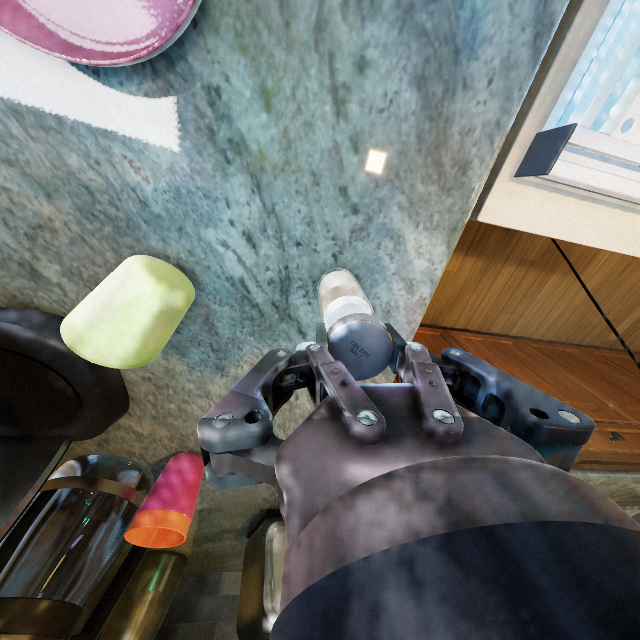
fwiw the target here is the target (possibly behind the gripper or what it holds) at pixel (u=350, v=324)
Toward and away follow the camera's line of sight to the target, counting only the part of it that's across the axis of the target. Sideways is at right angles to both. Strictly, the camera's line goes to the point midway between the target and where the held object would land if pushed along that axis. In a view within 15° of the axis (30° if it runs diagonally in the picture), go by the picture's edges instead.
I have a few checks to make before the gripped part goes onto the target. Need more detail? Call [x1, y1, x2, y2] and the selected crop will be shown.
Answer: [300, 300, 420, 420]
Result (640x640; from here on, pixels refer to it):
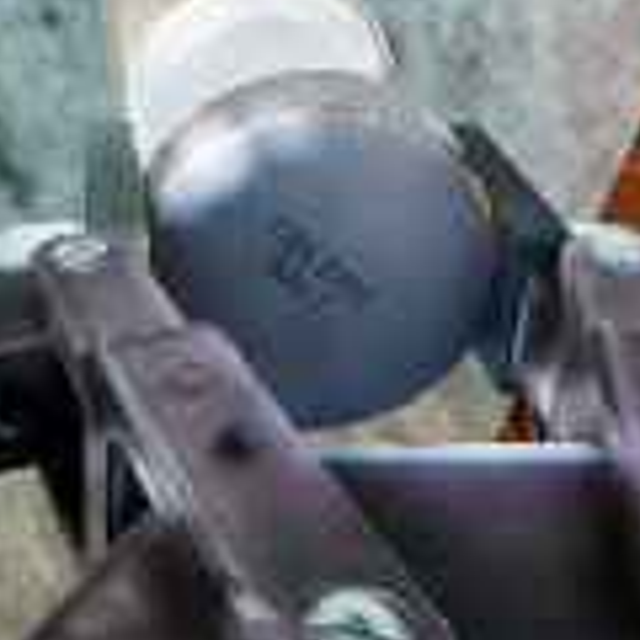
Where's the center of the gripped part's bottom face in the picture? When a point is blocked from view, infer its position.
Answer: (299, 226)
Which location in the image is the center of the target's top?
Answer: (267, 132)
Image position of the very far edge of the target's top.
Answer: (302, 233)
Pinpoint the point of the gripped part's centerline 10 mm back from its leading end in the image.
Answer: (313, 262)
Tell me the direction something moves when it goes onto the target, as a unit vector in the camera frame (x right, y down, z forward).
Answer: [-0.06, -0.50, 0.86]
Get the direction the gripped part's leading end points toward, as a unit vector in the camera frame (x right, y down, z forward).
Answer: [-0.01, -0.35, 0.94]
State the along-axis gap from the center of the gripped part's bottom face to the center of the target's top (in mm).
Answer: 24
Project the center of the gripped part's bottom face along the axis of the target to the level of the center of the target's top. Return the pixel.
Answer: (267, 134)
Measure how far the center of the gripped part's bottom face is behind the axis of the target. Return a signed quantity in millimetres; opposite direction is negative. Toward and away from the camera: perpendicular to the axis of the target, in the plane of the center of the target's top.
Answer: 0
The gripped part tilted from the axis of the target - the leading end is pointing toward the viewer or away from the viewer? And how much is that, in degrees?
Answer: 10.2° away
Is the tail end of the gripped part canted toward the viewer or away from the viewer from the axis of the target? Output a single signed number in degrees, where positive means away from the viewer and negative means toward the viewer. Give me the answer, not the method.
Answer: -10.2
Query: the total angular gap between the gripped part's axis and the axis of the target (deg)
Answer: 10.3
